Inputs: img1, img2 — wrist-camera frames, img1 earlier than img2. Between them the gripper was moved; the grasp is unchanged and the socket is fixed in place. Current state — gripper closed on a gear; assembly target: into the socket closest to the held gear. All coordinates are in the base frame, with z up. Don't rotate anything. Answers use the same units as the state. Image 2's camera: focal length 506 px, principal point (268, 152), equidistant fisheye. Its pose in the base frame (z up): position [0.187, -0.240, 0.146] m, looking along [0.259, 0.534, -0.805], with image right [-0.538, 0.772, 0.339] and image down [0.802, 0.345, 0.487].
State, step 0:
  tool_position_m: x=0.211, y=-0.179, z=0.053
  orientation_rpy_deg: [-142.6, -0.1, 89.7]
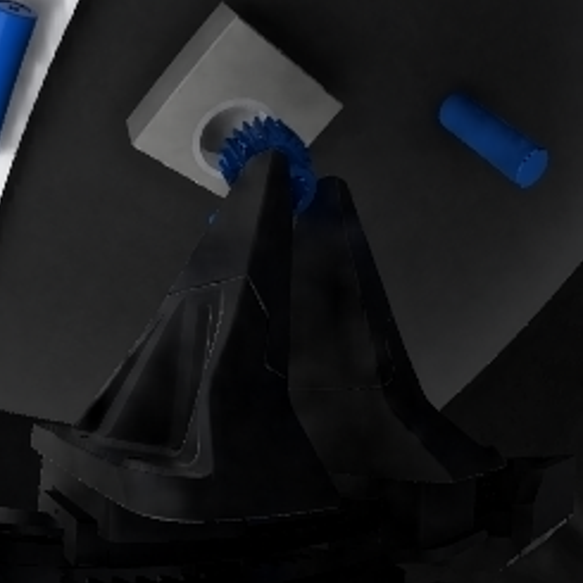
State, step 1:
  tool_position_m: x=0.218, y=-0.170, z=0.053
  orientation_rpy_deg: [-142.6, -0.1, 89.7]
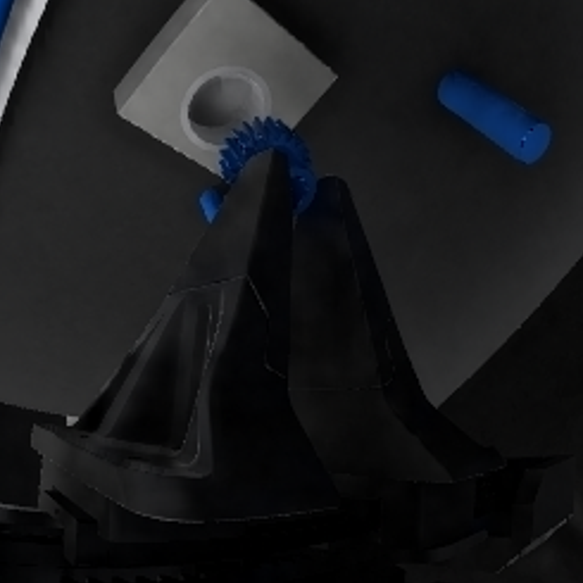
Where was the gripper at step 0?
x=0.211, y=-0.179, z=0.053

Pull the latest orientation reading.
[-142.6, -0.1, 89.7]
